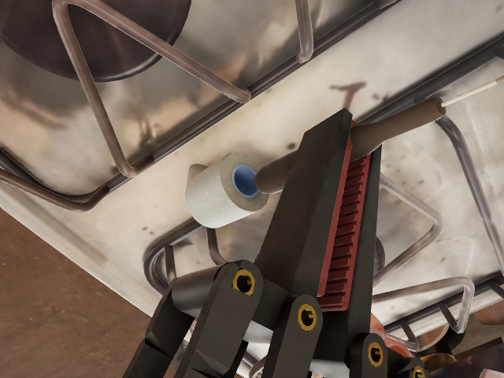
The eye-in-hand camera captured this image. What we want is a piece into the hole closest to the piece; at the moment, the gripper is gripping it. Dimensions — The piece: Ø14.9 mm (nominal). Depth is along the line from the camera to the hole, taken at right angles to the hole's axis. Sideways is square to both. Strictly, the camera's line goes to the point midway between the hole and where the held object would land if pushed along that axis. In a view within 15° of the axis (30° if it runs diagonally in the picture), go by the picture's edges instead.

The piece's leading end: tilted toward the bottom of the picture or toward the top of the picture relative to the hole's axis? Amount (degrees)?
2° up

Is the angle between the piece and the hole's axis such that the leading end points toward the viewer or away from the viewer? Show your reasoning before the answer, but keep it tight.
If it were straight, the piece would be seen about 47° from end-on
It's seen about 39° from end-on
Its tail end leans 47 - 39 = 8° toward the viewer, so its leading end points away from the viewer
Final answer: Away

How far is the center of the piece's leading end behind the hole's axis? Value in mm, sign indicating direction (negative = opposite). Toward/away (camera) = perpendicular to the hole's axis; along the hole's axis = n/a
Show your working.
Leading end at (262, 182), hole at (246, 181)
Gap along the axis ≈ 12.6 mm
Pushed straight in, it lands at (247, 190)
Its miss has a component of 3.4 px toward the viewer
Scale that way ≈ 1.3 px/mm
Offset = 3.4 / 1.3 = 2.6 mm
Final answer: -2.6

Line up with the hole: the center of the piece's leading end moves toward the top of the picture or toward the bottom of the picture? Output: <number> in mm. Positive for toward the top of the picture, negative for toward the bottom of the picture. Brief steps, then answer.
Leading end at (262, 182), hole at (246, 181)
Gap along the axis ≈ 12.6 mm
Pushed straight in, it lands at (247, 190)
Its miss has a component of 8.6 px toward the bottom of the picture
Scale that way ≈ 1.83 px/mm
Offset = 8.6 / 1.83 = 4.7 mm
Final answer: 4.7

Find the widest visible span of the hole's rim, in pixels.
31

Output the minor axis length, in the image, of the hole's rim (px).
22

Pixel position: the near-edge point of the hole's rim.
(236, 186)

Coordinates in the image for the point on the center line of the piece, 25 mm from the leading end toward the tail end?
(293, 169)

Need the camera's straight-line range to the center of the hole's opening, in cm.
19.5 cm

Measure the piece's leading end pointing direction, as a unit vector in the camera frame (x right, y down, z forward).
[-0.56, 0.24, 0.80]

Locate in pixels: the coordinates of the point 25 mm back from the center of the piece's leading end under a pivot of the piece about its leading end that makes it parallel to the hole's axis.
(297, 165)
